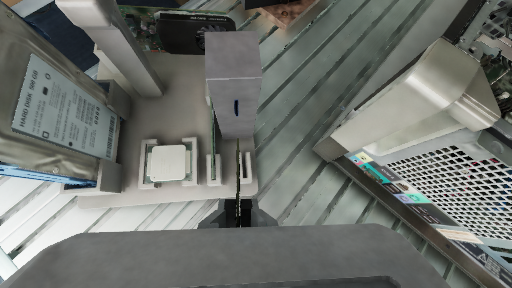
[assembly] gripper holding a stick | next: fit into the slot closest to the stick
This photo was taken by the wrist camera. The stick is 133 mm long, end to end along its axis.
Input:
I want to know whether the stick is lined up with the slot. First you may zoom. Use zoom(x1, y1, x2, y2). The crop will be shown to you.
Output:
zoom(130, 88, 330, 288)
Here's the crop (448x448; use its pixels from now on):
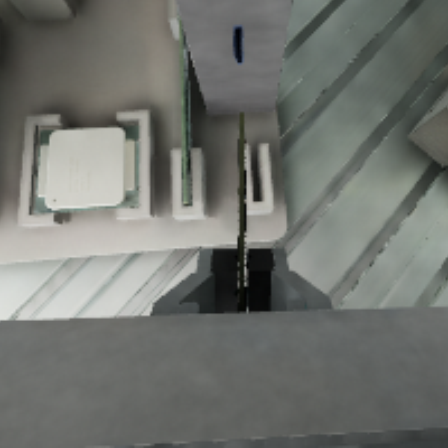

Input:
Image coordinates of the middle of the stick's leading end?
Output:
(242, 124)

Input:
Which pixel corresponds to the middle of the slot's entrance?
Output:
(238, 46)

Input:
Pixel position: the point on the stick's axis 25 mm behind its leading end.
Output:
(242, 187)

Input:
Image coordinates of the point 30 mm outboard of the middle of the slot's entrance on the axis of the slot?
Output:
(243, 115)

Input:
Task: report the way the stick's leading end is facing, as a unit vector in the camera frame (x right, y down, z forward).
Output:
[-0.02, -0.96, 0.28]

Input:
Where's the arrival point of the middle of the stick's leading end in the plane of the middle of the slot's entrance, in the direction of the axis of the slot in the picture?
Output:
(237, 48)

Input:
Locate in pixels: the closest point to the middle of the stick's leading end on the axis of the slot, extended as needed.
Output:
(243, 123)

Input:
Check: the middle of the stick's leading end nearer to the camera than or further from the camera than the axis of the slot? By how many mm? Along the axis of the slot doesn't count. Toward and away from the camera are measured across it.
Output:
1.6 mm further

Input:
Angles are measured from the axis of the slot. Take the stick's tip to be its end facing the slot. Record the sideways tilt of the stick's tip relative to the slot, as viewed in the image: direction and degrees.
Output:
Right, 4°

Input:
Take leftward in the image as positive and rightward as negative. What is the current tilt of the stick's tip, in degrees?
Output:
-4°

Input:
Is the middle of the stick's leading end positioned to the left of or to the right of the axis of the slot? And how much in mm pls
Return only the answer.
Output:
0.6 mm left
